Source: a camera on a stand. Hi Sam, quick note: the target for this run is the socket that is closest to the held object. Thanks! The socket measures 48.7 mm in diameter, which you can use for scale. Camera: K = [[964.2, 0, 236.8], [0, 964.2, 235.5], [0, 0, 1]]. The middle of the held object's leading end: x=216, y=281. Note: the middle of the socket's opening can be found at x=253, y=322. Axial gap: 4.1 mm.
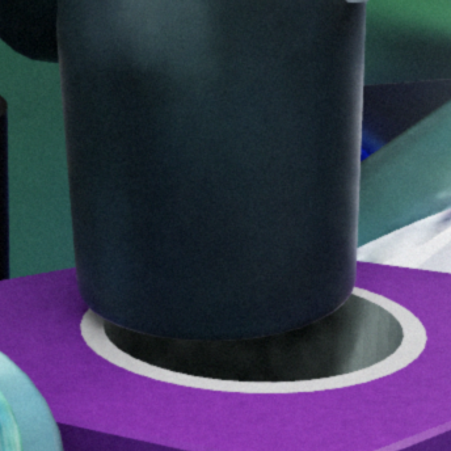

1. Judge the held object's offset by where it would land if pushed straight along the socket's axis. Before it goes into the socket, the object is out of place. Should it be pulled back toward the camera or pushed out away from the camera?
Pulled back
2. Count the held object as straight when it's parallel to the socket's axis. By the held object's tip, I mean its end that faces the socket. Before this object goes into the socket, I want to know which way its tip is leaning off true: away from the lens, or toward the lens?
Away from the lens
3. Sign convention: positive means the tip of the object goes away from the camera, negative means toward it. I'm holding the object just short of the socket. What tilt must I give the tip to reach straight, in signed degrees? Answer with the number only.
-7
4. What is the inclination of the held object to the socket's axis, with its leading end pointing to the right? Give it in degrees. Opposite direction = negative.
2
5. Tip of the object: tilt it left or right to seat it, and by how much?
Left by 2°
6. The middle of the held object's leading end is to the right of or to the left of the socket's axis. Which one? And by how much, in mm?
Left, 6.3 mm
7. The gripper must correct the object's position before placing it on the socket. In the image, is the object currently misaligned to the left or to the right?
To the left
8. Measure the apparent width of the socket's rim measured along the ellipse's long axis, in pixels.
300 px
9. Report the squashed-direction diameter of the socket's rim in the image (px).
104 px
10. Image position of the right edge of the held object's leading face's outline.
x=354, y=281
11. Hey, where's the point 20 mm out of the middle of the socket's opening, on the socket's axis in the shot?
x=257, y=203
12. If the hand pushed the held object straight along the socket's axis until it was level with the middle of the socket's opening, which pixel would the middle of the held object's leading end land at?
x=216, y=304
